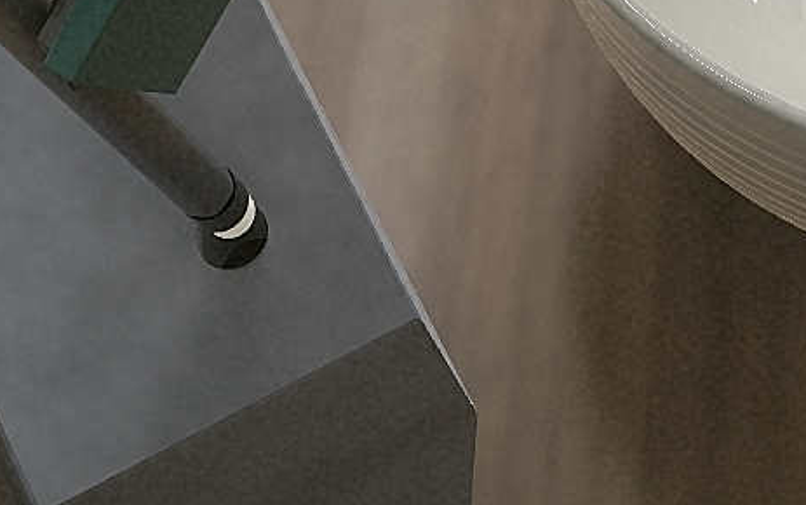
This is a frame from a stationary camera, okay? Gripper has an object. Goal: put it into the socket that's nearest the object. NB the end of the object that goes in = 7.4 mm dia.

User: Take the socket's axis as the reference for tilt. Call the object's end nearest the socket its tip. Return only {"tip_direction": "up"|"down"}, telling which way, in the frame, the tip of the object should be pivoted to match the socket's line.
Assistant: {"tip_direction": "down"}
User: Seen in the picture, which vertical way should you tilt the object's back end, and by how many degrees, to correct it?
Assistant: Up, 5°
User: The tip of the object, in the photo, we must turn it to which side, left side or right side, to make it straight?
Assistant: left
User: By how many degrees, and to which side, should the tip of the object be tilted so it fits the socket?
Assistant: 4° to the left
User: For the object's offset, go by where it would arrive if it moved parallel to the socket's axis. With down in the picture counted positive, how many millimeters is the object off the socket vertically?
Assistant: -2 mm
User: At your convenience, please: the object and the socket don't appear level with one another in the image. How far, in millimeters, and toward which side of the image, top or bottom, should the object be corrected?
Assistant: Toward the bottom, 2 mm
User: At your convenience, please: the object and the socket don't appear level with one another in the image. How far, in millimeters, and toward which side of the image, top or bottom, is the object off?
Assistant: Toward the top, 2 mm
